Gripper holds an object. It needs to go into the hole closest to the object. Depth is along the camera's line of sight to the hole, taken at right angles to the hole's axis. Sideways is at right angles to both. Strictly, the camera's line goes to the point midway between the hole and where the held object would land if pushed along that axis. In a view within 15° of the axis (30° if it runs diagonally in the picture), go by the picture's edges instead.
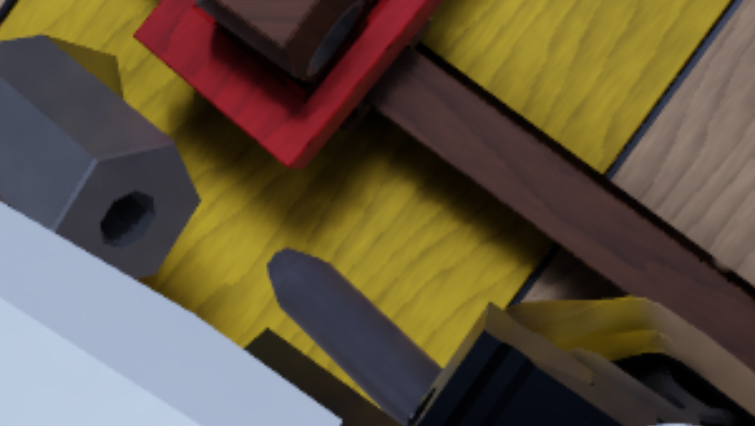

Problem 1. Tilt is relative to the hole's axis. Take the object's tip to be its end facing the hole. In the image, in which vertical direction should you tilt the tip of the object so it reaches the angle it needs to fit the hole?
Down

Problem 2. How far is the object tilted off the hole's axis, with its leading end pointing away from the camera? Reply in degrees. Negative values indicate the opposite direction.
5

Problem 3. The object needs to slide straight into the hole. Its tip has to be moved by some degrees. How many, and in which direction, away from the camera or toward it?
5 degrees, toward the camera.
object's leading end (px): (280, 261)
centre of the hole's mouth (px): (128, 219)
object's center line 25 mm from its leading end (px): (407, 383)
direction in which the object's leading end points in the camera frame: [-0.60, -0.52, 0.61]
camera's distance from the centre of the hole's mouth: 21.9 cm
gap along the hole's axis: 25 mm
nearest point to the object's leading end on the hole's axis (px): (249, 326)
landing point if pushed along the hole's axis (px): (156, 158)
